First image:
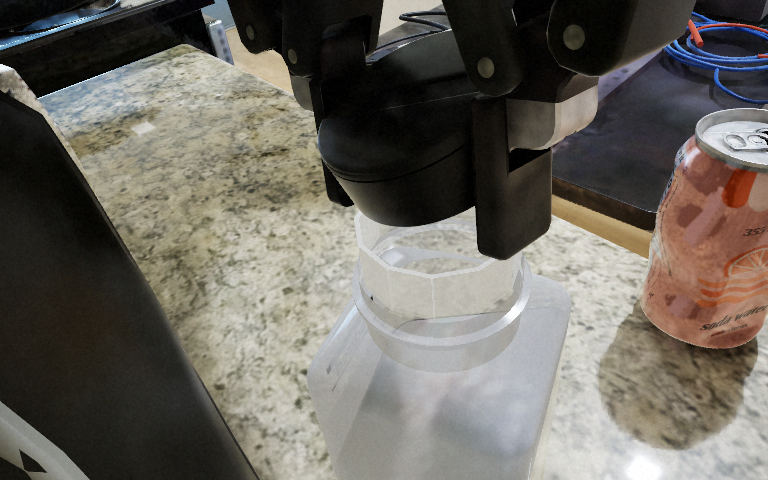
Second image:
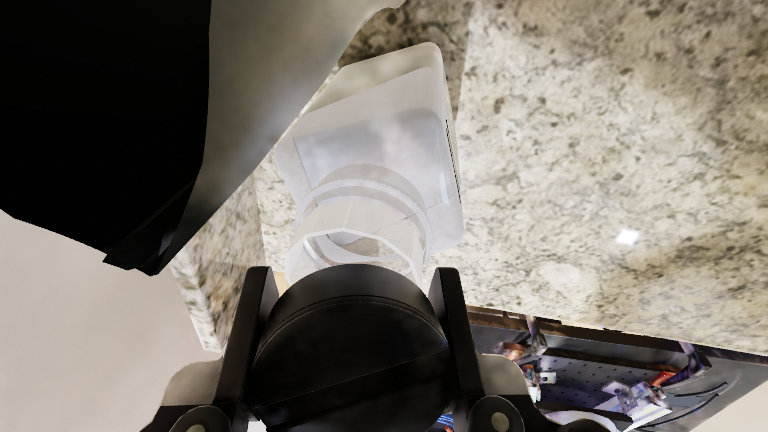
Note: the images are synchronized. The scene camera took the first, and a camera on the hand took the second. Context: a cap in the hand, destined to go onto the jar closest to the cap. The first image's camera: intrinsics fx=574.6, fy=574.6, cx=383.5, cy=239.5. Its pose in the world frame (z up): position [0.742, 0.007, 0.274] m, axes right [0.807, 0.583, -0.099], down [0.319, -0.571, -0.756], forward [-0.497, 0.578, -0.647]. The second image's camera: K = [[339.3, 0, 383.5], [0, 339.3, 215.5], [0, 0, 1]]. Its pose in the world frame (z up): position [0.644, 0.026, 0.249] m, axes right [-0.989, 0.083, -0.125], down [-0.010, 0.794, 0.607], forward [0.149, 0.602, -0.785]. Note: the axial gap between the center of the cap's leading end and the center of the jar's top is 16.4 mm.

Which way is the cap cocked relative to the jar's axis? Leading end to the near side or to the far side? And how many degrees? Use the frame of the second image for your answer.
20° to the far side
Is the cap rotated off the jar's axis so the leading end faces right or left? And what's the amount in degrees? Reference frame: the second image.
10° left
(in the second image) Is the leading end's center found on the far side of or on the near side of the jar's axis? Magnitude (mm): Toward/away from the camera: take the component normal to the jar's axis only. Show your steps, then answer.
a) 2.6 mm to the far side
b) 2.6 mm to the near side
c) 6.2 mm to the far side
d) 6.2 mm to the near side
The second image: leading end at (353, 337), jar at (351, 281)
The first image: leading end at (439, 153), jar at (437, 218)
Let g be the gap along the axis, d the offset away from the second image's camera, and s the offset to the right in the second image
s ≈ 4.9 mm
In the second image it looks 16.4 mm out along the axis: 0.77 g + 0.64 d - 0.02 s = 16.4
In the first image it looks 1.6 mm across the axis (right is positive): 0.77 d - 0.64 s = 1.6
Solving: g = 16.3 mm, d = 6.2 mm
=> c
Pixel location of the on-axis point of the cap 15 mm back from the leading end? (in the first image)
(416, 110)
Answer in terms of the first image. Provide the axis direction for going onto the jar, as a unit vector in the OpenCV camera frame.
[0.10, 0.76, 0.65]
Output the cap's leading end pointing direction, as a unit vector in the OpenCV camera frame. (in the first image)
[0.45, 0.63, 0.63]
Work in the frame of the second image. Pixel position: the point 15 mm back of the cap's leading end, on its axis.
(354, 375)
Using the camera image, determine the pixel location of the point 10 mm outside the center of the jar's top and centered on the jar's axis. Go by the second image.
(344, 305)
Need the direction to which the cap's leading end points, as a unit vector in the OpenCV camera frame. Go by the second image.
[-0.11, -0.35, 0.93]
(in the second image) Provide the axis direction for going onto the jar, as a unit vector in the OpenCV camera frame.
[0.12, -0.61, 0.78]
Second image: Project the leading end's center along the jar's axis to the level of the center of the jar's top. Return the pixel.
(362, 296)
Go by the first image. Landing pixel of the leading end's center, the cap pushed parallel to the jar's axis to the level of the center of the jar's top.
(441, 201)
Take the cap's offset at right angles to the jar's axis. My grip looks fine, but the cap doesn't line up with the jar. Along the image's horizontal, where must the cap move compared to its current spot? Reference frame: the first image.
To the left of it.
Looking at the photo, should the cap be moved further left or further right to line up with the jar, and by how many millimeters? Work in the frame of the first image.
Further left, 1.5 mm
